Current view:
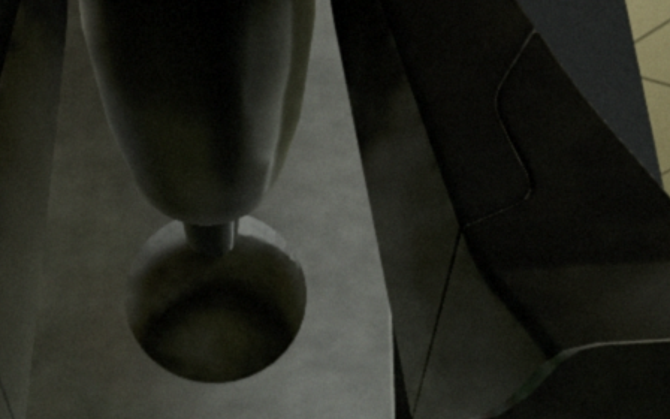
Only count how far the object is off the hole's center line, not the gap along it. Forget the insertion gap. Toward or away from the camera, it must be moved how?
Toward the camera

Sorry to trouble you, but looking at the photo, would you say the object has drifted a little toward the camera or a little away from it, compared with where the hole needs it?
away
